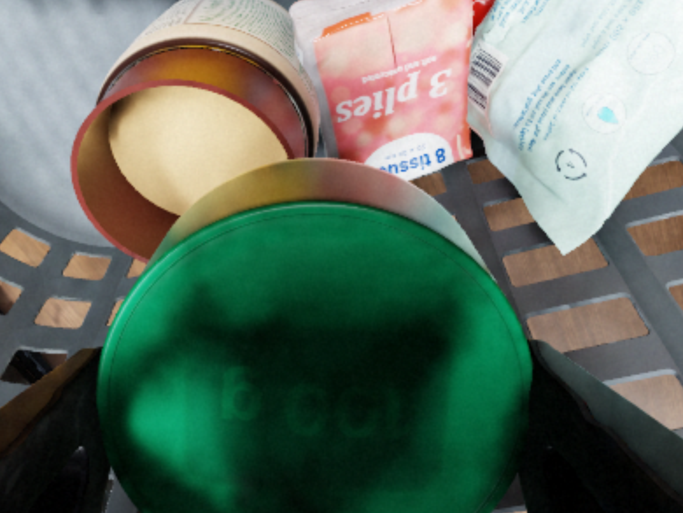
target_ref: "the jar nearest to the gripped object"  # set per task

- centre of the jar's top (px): (186, 185)
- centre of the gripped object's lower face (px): (316, 327)
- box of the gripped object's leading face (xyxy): [141, 157, 491, 478]
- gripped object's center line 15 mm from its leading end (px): (316, 375)
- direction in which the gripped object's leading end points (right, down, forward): [0.00, -0.20, 0.98]
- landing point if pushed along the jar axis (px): (320, 200)
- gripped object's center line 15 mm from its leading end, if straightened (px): (314, 395)
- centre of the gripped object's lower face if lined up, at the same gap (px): (135, 309)

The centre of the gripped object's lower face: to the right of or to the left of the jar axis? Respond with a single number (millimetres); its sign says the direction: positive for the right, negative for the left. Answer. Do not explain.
34

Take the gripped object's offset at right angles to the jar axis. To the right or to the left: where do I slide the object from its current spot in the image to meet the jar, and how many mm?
To the left, 34 mm

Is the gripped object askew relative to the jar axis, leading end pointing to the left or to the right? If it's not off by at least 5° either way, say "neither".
neither

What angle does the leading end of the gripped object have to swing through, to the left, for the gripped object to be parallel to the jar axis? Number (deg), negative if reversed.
2.5

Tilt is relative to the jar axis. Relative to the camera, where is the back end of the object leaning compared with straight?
Toward the camera
